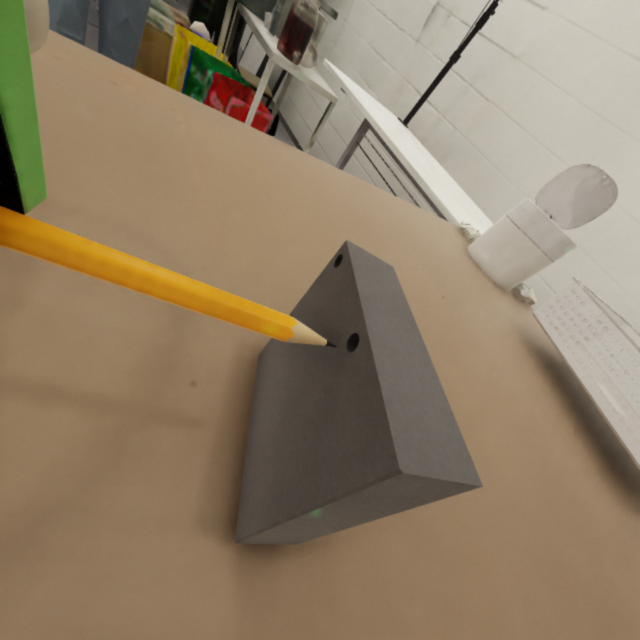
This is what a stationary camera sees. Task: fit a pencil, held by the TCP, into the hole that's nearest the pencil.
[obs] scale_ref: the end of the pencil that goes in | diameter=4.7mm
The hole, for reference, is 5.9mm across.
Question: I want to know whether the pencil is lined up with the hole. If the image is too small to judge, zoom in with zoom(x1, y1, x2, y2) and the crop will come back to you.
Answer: zoom(260, 270, 410, 420)
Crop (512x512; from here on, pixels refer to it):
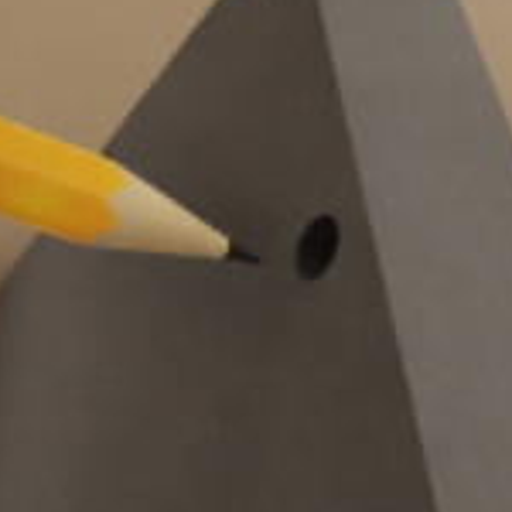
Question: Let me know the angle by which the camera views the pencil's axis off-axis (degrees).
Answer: 61
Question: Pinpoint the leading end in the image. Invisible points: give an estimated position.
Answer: [262, 262]
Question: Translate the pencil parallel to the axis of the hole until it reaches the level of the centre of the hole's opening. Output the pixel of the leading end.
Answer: [286, 271]
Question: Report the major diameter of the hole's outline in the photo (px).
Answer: 70
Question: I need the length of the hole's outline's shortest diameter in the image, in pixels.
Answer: 37
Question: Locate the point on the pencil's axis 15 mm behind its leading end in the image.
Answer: [107, 206]
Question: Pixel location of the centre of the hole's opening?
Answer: [316, 247]
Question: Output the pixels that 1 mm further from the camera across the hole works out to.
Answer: 6.4
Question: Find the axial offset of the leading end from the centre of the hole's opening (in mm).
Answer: 3
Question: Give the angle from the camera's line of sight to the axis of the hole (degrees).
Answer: 58
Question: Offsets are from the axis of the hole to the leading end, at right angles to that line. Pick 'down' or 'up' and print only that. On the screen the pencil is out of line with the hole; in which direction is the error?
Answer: down
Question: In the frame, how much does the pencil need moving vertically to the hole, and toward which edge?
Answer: 3 mm, toward the top edge
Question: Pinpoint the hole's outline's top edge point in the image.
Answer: [328, 215]
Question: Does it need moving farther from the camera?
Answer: No.
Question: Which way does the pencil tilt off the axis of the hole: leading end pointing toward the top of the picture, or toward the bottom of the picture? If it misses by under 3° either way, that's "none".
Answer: none
